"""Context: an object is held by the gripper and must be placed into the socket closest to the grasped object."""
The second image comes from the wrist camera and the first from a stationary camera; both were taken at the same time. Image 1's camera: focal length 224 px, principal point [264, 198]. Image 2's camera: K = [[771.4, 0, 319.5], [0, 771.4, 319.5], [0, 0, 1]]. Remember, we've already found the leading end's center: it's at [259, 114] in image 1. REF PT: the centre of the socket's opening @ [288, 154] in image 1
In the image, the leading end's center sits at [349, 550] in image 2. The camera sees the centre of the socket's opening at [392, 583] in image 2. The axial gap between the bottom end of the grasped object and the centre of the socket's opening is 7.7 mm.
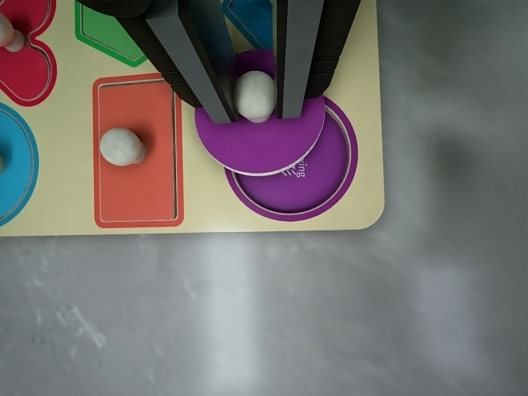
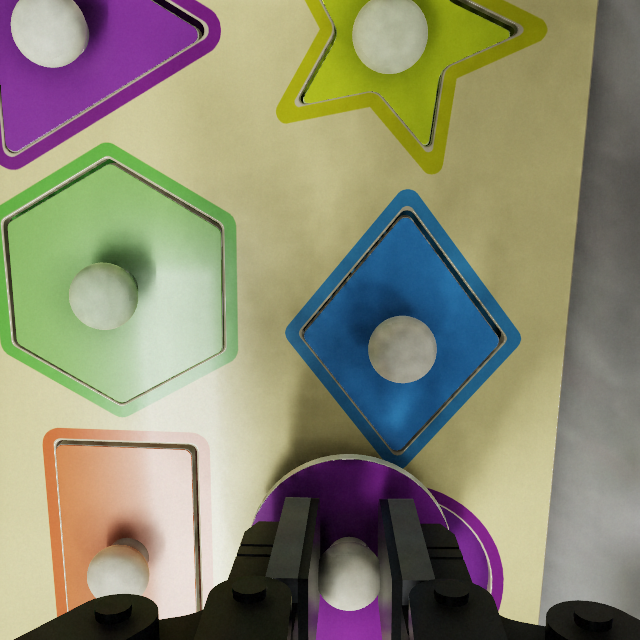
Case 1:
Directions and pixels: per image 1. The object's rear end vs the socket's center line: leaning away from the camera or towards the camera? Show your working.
Leading end at [259, 114]
10 mm back along its center line: [255, 97]
If it were straight, that would be at [255, 100]
The difference has a component of 3.2 px away from the camera
At about 3.38 px/mm, that's 3.2 / 3.38 = 0.9 mm
Its rear end leans asin(0.9 / 10) = 5° that way, so its leading end points towards the camera
Final answer: Away
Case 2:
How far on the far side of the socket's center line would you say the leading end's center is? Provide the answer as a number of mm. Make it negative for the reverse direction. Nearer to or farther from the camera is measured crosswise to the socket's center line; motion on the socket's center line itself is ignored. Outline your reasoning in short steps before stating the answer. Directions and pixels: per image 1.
Image 1: leading end at [259, 114], socket at [288, 154]
Image 2: leading end at [349, 550], socket at [392, 583]
Let g be the gap along the axis, d the offset away from image 1's camera, and s the offset to the right in image 1
s ≈ -8.0 mm
In image 1 it looks 12.6 mm out along the axis: 0.21 g + 0.95 d + 0.22 s = 12.6
In image 2 it looks -6.7 mm out along the axis: 0.55 g - 0.83 d - 0.03 s = -6.7
Solving: g = 7.6 mm, d = 13.4 mm
Final answer: 13.4
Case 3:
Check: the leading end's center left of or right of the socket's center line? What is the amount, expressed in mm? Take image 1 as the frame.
Left, 8.0 mm
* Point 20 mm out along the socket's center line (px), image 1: [289, 138]
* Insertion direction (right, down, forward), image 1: [0.09, 0.02, 1.00]
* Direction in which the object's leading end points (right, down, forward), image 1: [0.08, 0.11, 0.99]
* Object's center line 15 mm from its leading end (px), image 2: [348, 586]
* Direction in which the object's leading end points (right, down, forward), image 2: [0.05, -0.16, 0.99]
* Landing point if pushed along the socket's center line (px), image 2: [350, 531]
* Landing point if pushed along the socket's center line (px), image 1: [261, 122]
